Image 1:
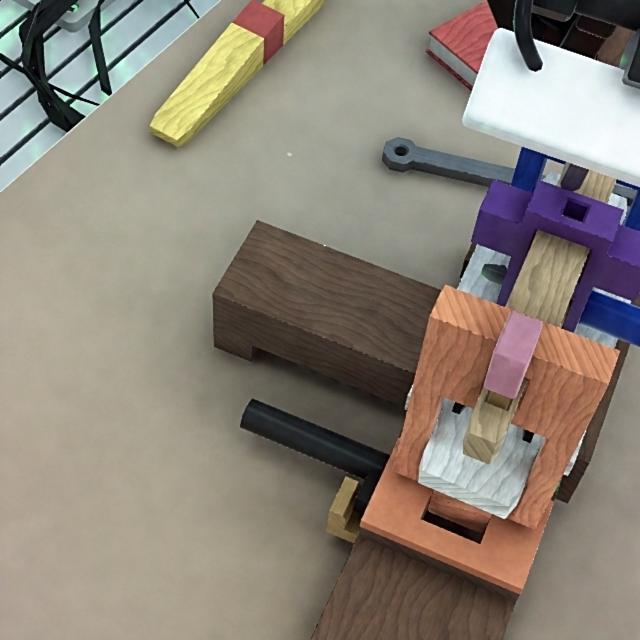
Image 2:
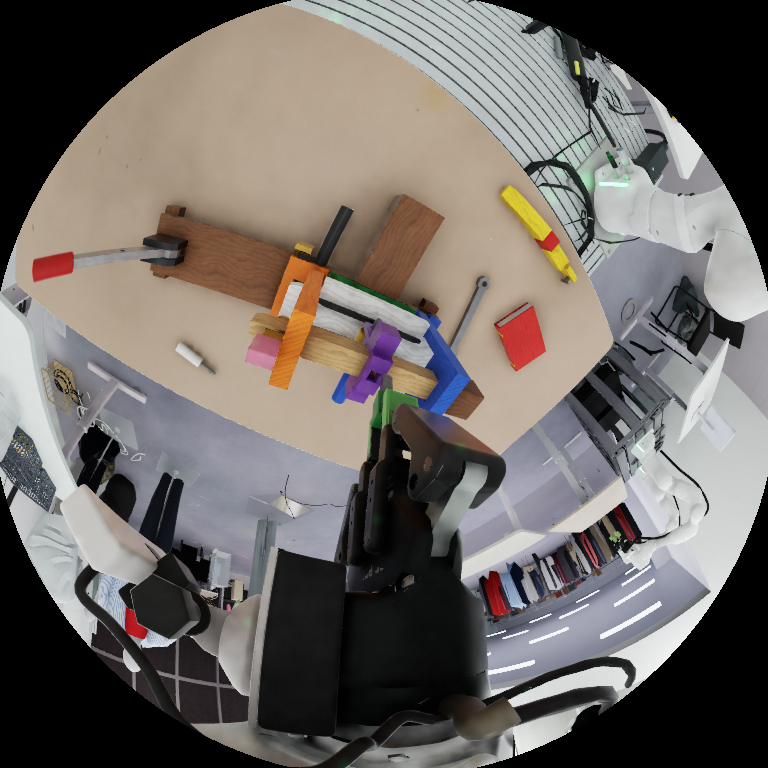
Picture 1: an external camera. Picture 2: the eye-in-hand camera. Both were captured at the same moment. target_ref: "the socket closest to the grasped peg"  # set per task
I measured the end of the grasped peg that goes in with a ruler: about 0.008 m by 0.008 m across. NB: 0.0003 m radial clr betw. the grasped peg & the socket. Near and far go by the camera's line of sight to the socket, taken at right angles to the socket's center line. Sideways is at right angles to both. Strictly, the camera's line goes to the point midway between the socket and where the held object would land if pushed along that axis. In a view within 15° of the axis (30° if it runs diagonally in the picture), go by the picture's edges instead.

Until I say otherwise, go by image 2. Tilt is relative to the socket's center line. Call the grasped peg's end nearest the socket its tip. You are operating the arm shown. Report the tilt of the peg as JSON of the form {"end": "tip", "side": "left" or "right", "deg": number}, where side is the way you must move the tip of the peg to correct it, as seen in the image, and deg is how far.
{"end": "tip", "side": "left", "deg": 9.0}
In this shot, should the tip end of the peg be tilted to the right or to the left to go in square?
It should be tilted to the left.
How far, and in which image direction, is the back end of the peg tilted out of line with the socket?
9.0° to the left
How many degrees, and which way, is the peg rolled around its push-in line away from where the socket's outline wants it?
10.7° counterclockwise.
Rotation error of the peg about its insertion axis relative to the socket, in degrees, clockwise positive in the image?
-10.7
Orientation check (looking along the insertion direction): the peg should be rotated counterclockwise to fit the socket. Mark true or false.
False
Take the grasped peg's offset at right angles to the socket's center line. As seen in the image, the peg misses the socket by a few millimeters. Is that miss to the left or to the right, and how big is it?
To the right, 10.0 mm
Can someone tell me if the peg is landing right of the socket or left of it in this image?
It's landing right of it.
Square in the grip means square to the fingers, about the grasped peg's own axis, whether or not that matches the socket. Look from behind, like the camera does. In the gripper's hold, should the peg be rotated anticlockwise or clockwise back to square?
It should be rotated clockwise by 5.3 degrees.
